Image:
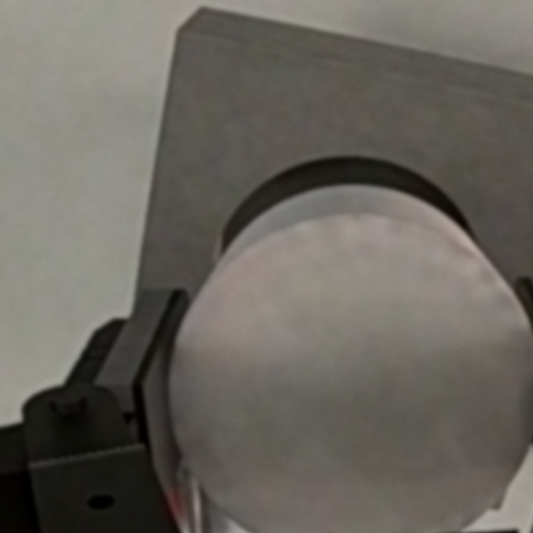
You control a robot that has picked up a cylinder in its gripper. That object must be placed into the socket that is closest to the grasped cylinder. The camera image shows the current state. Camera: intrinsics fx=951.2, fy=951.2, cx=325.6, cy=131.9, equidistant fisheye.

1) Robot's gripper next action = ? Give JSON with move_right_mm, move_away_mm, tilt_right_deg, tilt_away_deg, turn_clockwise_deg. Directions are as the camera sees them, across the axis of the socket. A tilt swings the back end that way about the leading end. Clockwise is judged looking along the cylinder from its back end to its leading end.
{"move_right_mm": -0.5, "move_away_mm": 6.0, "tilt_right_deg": 0, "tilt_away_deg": 11, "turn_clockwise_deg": 0}

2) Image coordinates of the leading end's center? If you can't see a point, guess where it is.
(352, 333)

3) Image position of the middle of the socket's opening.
(347, 287)

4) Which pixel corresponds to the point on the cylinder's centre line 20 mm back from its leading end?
(354, 366)

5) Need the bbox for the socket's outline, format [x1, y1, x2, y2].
[211, 155, 482, 404]

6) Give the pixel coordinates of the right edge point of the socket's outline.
(482, 277)

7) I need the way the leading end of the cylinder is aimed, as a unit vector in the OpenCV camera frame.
[0.01, -0.06, 1.00]

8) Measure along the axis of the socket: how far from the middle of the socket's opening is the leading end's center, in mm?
34 mm

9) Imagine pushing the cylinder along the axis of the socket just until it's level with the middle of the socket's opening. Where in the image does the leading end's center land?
(348, 261)
